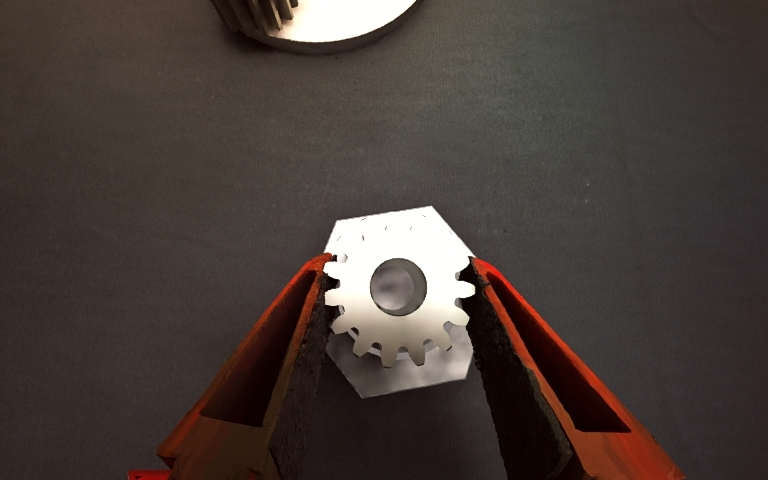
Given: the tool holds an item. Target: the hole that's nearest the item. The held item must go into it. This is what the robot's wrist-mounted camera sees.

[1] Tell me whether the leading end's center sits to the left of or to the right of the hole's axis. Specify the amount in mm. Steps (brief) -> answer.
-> Leading end at (392, 287), hole at (398, 297)
Gap along the axis ≈ 4.7 mm
Pushed straight in, it lands at (391, 287)
Its miss has a component of 7.1 px to the left
Scale that way ≈ 2.72 px/mm
Offset = 7.1 / 2.72 = 2.6 mm
Final answer: 2.6 mm left

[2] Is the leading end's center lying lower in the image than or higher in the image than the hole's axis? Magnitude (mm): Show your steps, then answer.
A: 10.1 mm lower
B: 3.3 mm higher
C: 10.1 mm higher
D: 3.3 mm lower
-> Leading end at (392, 287), hole at (398, 297)
Gap along the axis ≈ 4.7 mm
Pushed straight in, it lands at (391, 287)
Its miss has a component of 9.2 px toward the top of the picture
Scale that way ≈ 2.77 px/mm
Offset = 9.2 / 2.77 = 3.3 mm
Final answer: B

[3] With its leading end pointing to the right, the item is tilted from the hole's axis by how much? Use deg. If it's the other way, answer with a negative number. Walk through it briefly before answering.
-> Leading end at (392, 287)
20 mm back along its center line: (397, 286)
If it were straight, that would be at (396, 287)
The difference has a component of 0.9 px to the right
At about 3.47 px/mm, that's 0.9 / 3.47 = 0.3 mm
Its rear end leans asin(0.3 / 20) = 1° that way, so its leading end points to the left
Final answer: -1

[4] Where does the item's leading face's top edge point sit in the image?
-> (392, 228)

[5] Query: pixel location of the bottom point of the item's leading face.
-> (392, 350)

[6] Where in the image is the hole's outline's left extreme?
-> (338, 297)

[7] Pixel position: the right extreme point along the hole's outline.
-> (458, 297)

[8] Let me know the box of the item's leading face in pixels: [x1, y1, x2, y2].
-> [332, 229, 452, 350]

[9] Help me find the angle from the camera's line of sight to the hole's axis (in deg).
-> 4

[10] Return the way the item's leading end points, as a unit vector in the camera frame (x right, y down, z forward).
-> [-0.04, 0.17, 0.99]
